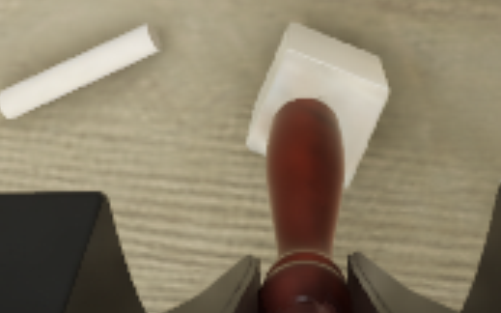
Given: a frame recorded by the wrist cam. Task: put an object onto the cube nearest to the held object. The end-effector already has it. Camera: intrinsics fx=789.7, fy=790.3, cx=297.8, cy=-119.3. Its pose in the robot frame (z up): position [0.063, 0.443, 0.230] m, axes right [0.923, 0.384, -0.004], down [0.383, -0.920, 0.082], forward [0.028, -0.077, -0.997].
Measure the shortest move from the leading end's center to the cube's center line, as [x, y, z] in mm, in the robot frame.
[2.9, 1.8, 0.0]

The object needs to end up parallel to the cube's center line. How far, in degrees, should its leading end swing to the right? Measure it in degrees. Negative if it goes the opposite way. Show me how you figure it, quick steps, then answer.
Leading end at (305, 127)
50 mm back along its center line: (306, 264)
If it were straight, that would be at (306, 229)
The difference has a component of 1.3 px to the left
At about 5.15 px/mm, that's 1.3 / 5.15 = 0.3 mm
Its back end leans asin(0.3 / 50) = 0° that way
Answer: 0

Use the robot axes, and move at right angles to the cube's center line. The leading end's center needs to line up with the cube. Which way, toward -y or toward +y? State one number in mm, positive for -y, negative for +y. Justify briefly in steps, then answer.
Move to the right ≈ 3.3 mm, along [0.91, 0.42, 0.00]
Move further from the camera ≈ -0.4 mm, along [0.42, -0.91, 0.00]
y: 3.3 × 0.42 + -0.4 × -0.91 = 1.8 mm
Answer: -1.8

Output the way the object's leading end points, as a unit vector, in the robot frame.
[-0.06, 0.14, -0.99]

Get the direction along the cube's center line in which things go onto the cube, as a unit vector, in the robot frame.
[0.00, 0.00, -1.00]

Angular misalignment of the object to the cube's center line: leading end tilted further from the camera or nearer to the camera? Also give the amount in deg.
nearer, 9°

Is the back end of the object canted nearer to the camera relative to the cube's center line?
no

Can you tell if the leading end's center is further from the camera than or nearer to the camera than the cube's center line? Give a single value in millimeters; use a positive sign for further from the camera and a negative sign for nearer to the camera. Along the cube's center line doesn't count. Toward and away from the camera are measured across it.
0.4

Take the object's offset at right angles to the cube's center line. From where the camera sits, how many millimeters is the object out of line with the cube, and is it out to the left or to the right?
3.3 mm, to the left

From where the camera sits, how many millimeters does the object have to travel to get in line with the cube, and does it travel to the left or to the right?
3.3 mm, to the right

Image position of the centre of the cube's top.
(318, 120)

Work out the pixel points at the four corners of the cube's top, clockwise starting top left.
(287, 48), (391, 91), (347, 191), (244, 149)

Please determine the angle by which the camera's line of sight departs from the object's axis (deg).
31°

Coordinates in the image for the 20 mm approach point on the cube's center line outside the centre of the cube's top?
(319, 153)

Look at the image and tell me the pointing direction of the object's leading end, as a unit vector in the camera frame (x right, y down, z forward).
[0.00, -0.23, 0.97]

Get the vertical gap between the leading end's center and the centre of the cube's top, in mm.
3.2 mm

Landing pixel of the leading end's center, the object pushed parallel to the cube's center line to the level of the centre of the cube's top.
(305, 122)
